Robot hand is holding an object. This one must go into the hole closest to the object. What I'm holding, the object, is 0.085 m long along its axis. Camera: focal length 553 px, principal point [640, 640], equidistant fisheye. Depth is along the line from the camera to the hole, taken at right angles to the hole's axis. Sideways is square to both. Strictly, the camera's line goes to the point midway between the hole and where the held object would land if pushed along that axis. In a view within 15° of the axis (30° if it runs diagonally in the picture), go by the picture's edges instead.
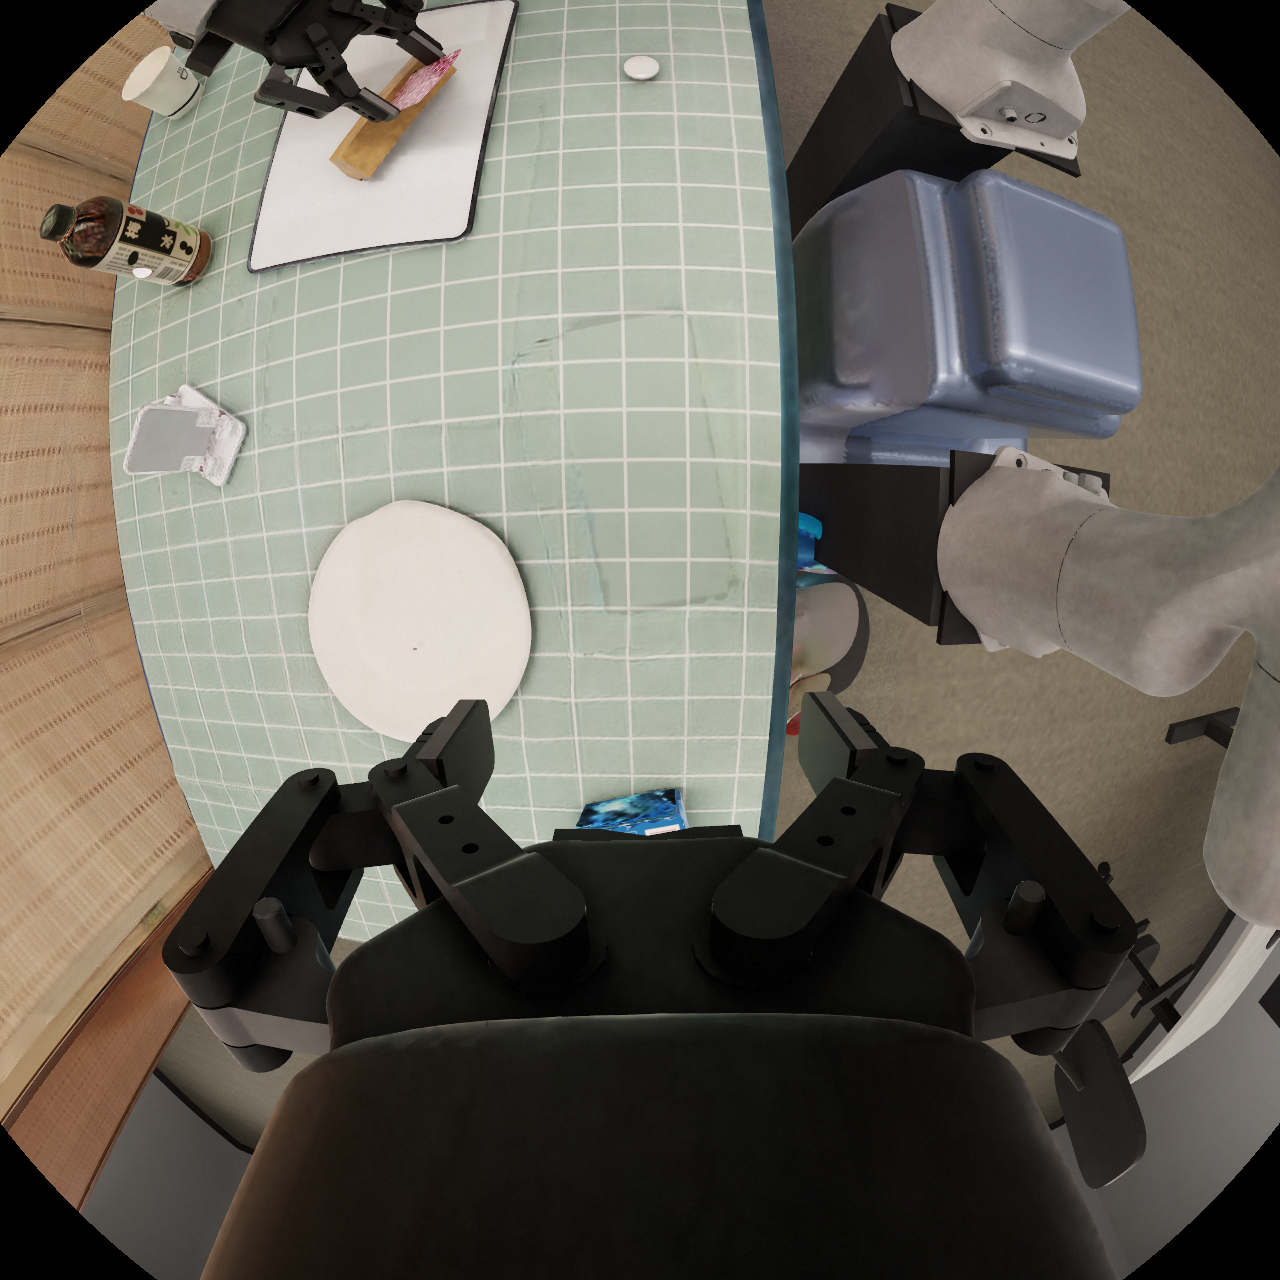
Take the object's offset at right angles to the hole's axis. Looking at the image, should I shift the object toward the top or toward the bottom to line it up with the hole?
Shift it toward the top of the image.

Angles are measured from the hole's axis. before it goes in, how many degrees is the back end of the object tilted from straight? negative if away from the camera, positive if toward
+3°

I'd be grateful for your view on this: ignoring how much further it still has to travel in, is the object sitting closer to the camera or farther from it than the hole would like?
closer

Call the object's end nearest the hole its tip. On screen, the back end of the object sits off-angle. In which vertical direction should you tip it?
Down

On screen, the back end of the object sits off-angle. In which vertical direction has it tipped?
Up
